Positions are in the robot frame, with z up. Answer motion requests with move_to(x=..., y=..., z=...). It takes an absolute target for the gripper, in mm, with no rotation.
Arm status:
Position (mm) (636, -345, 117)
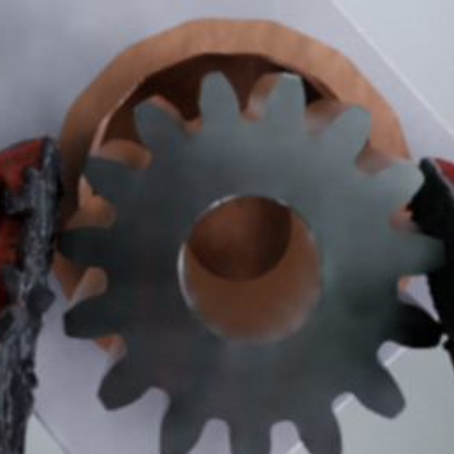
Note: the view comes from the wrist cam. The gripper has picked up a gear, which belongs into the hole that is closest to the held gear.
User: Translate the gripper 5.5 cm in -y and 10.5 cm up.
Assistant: move_to(x=636, y=-400, z=222)
